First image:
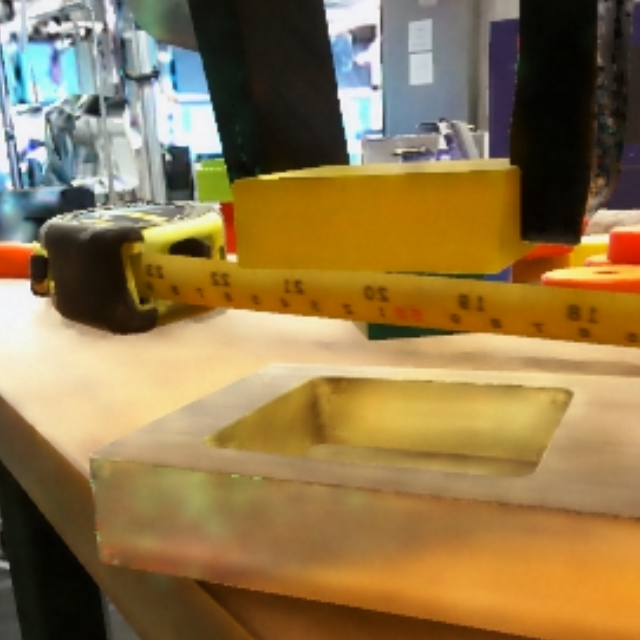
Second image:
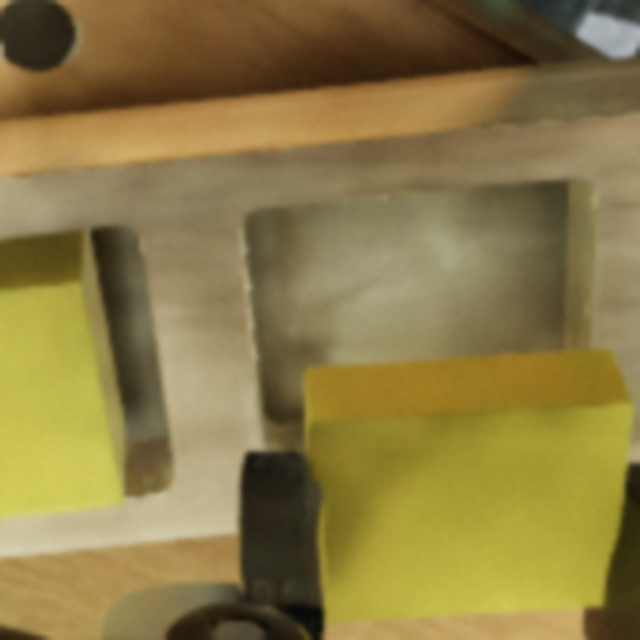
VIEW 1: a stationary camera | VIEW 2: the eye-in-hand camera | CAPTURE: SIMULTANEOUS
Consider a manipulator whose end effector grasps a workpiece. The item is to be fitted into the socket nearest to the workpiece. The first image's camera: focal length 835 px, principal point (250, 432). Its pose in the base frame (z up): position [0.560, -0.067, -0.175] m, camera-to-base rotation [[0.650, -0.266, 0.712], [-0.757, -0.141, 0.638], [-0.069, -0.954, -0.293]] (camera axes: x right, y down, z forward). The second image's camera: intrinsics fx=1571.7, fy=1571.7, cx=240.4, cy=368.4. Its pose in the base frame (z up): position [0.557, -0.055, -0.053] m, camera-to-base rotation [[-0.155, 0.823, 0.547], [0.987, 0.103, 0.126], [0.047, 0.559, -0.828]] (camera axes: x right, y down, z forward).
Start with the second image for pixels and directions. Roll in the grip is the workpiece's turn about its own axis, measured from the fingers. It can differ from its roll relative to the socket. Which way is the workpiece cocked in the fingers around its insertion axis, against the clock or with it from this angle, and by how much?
Against the clock, 7°
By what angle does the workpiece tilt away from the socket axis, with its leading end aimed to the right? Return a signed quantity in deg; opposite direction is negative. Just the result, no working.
+1
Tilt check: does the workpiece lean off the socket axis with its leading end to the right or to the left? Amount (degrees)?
right, 1°
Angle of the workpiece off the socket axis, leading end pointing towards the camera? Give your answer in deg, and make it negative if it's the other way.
-2
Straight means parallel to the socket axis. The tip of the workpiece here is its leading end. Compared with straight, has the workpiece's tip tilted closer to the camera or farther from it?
Farther from the camera.
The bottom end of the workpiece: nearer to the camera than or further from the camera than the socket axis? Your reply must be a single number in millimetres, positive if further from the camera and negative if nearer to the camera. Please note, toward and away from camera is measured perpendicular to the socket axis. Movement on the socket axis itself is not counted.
+2.4
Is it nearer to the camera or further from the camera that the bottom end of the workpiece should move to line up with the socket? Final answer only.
nearer
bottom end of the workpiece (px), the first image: (397, 255)
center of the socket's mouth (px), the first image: (398, 416)
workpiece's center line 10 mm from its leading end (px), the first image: (397, 172)
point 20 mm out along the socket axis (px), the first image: (395, 261)
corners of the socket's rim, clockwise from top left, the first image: (194, 450), (315, 375), (576, 387), (531, 482)
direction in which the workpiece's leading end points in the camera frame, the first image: [0.06, 0.94, 0.34]
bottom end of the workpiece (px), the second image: (453, 459)
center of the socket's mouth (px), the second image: (421, 337)
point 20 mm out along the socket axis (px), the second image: (447, 439)
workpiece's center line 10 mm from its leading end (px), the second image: (466, 516)
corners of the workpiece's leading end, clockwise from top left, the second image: (298, 365), (611, 345), (597, 545), (308, 563)
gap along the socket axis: 20.6 mm
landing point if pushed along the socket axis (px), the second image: (425, 353)
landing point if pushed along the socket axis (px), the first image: (400, 411)
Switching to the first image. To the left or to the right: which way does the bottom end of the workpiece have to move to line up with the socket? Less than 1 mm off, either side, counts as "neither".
neither
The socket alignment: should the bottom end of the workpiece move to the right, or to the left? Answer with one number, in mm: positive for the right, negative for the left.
-0.2
